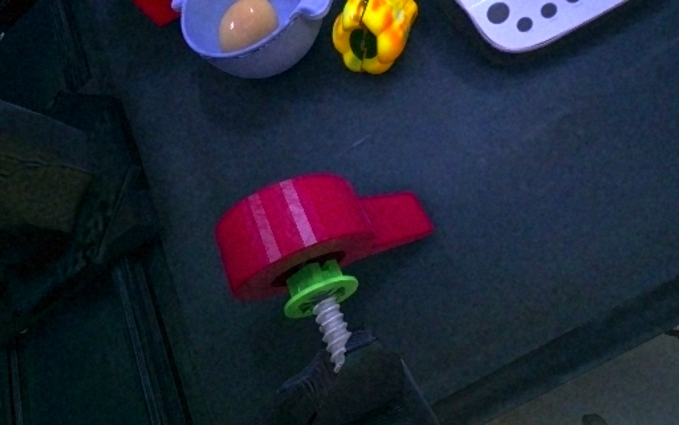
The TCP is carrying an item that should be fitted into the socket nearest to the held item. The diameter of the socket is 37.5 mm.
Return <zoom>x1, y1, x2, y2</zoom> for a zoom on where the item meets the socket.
<zoom>220, 180, 410, 370</zoom>
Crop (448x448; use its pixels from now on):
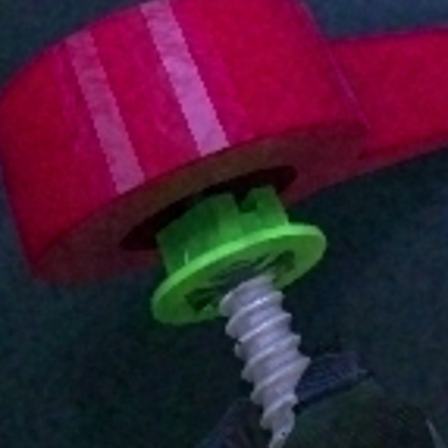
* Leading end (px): (219, 220)
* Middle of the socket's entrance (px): (212, 210)
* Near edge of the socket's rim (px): (203, 188)
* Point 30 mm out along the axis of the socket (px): (272, 359)
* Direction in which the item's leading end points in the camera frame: [-0.39, -0.77, 0.50]
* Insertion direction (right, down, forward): [-0.40, -0.85, 0.34]
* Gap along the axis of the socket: 2.9 mm
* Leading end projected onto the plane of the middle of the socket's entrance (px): (214, 207)
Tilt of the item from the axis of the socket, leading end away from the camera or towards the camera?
Away
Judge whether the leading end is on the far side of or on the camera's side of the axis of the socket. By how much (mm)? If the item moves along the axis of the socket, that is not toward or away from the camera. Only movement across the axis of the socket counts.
Unclear from this view: somewhere between 11.0 mm to the camera's side and 2.0 mm to the far side. I'd look again from closer, or from another side.
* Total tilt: 10°
